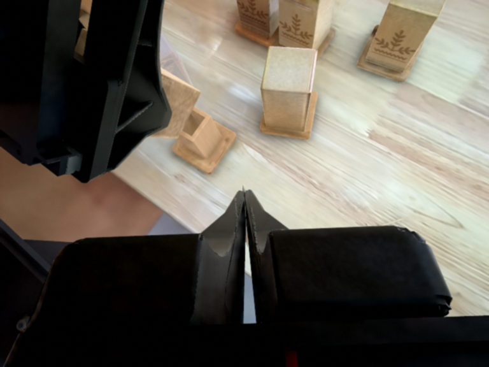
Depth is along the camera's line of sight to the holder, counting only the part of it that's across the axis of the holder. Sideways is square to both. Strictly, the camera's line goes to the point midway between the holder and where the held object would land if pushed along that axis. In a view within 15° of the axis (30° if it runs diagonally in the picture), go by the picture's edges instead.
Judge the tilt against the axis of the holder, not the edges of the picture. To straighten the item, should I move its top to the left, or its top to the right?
Top to the right
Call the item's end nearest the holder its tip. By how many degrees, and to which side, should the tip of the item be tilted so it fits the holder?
19° to the left
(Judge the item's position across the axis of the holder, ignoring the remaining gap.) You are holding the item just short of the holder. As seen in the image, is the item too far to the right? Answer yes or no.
No
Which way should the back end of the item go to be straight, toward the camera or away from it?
Away from the camera, by 11°.
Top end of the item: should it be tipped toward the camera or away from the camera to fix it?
away
